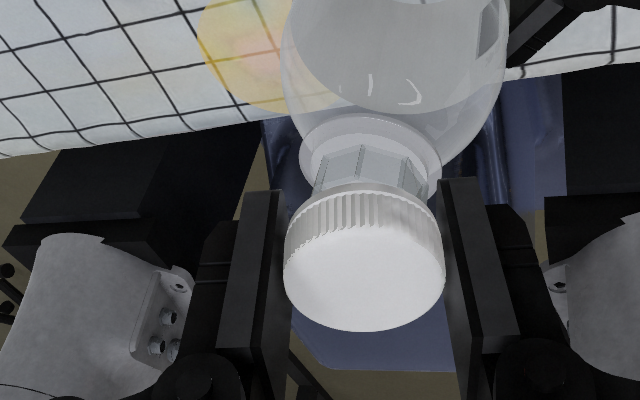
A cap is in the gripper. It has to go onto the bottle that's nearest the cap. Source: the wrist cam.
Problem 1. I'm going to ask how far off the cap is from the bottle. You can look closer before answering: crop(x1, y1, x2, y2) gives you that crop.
crop(240, 120, 490, 370)
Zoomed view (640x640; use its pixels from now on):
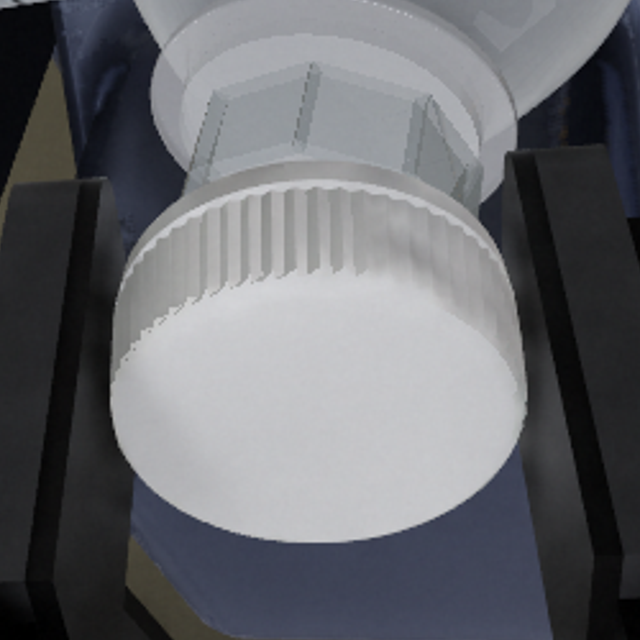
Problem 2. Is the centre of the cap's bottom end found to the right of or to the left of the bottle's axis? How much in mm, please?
right, 0.4 mm
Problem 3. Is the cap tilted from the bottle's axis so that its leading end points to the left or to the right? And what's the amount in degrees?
left, 9°
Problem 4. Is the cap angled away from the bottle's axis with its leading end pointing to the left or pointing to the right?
left
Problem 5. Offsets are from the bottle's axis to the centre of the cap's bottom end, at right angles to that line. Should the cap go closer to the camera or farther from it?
Farther
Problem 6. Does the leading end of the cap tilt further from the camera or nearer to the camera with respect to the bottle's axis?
further
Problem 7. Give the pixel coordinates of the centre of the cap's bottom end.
[313, 302]
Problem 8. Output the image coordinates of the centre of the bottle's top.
[319, 241]
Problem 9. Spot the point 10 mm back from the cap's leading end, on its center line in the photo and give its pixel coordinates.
[316, 405]
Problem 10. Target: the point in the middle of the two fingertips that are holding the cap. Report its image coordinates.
[314, 312]
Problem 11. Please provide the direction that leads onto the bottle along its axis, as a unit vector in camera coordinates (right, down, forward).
[0.20, -0.77, 0.60]
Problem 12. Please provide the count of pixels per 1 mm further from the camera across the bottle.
7.5
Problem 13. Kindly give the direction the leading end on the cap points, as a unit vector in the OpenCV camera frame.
[0.02, -0.68, 0.73]
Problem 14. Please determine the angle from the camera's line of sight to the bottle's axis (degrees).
53°
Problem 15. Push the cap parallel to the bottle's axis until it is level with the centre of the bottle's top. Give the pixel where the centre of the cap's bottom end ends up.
[328, 221]
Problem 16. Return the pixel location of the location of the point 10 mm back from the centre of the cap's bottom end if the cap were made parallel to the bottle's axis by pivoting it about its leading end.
[291, 415]
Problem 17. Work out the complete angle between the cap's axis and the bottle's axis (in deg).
13°
